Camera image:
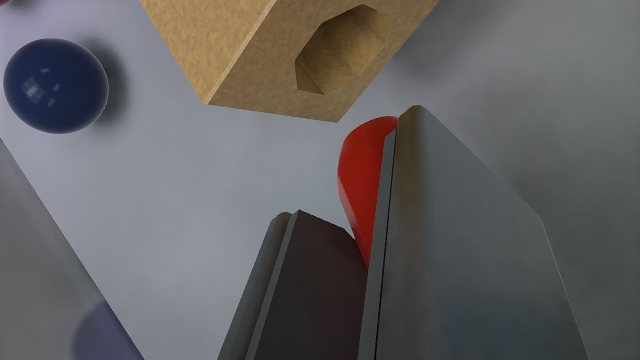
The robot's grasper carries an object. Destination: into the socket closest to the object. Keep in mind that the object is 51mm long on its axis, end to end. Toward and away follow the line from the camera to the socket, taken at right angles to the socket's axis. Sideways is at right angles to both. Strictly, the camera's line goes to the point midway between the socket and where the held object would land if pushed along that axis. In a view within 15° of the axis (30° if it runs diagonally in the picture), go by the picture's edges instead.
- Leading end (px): [373, 135]
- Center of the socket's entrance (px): [342, 52]
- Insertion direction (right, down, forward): [-0.52, -0.75, 0.42]
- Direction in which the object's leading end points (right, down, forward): [-0.32, -0.84, 0.44]
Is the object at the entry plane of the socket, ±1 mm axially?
No
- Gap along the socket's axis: 1.48 cm
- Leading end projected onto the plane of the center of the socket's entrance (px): [326, 76]
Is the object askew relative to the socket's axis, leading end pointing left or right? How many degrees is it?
Right, 12 degrees
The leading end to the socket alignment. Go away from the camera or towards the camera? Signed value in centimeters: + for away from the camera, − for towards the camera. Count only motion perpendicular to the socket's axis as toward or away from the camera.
-0.24
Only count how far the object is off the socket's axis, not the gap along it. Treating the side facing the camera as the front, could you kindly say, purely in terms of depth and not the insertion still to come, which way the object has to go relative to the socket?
Toward the front
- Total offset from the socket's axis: 0.52 cm
